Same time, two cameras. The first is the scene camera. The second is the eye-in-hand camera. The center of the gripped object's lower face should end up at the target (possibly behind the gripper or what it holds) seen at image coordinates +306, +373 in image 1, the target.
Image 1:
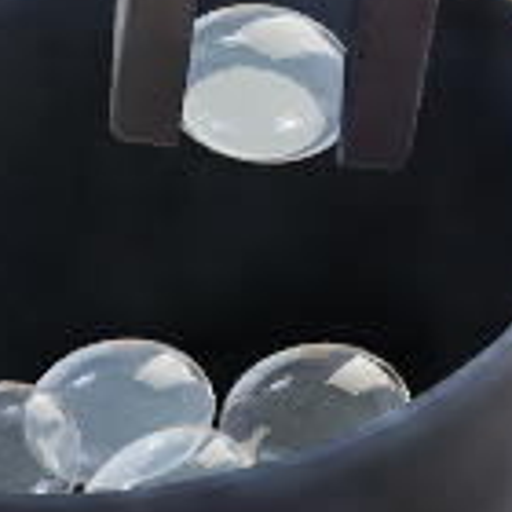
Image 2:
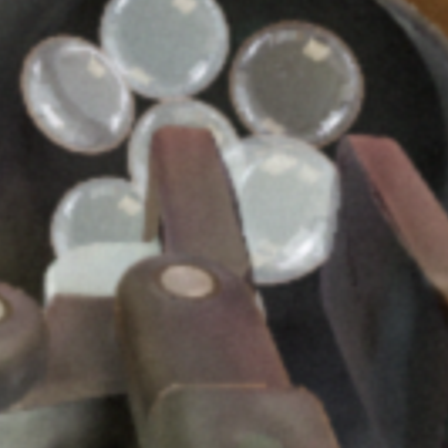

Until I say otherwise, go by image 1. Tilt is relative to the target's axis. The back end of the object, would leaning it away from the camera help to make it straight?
Yes
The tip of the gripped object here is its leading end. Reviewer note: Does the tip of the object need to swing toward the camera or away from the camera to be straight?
The tip needs to swing 8° toward the camera.
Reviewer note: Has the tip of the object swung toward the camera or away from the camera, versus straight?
The tip has swung 8° away from the camera.
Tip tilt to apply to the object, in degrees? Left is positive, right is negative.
-15°
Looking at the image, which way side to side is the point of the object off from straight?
Left
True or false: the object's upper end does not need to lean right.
true
